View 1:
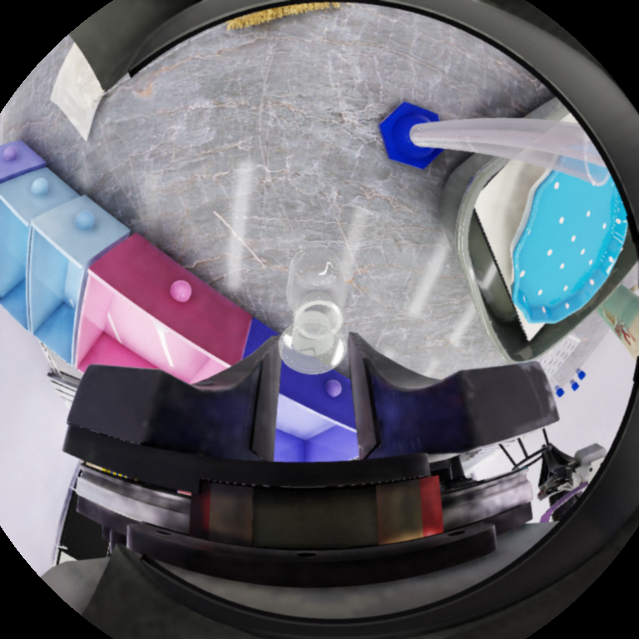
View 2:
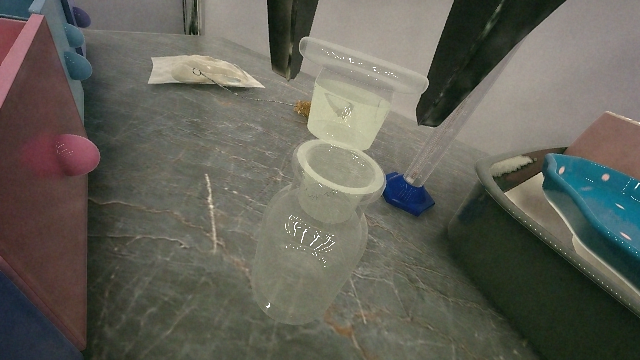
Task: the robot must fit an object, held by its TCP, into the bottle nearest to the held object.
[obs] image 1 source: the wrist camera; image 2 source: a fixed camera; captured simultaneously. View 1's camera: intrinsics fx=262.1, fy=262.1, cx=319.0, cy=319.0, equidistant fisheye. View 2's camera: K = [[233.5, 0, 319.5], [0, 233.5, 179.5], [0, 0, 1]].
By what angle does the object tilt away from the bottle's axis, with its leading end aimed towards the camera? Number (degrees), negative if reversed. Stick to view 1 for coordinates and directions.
-4.2
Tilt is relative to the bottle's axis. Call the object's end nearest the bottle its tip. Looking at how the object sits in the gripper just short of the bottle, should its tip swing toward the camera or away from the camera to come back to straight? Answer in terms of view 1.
Its tip should swing 4.2° toward the camera.
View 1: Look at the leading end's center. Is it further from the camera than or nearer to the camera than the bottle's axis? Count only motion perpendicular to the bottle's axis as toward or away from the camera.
nearer
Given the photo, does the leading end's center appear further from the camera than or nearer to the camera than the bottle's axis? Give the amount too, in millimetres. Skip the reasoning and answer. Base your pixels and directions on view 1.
2.8 mm nearer
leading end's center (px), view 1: (312, 326)
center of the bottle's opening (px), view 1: (318, 320)
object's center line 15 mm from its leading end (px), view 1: (312, 340)
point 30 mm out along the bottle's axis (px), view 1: (320, 352)
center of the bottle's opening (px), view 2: (341, 163)
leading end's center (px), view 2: (339, 134)
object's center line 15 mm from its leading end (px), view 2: (355, 89)
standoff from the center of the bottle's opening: 8.9 mm
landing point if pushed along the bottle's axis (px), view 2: (331, 155)
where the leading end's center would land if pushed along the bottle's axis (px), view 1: (312, 317)
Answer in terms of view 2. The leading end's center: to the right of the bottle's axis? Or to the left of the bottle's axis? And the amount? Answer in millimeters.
4.4 mm left
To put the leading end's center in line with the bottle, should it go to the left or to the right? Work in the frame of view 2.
right
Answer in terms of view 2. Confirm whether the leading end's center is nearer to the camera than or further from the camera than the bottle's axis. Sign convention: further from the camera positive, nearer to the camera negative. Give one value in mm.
2.4
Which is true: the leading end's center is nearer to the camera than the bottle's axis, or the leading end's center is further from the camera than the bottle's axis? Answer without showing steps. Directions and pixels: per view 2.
further
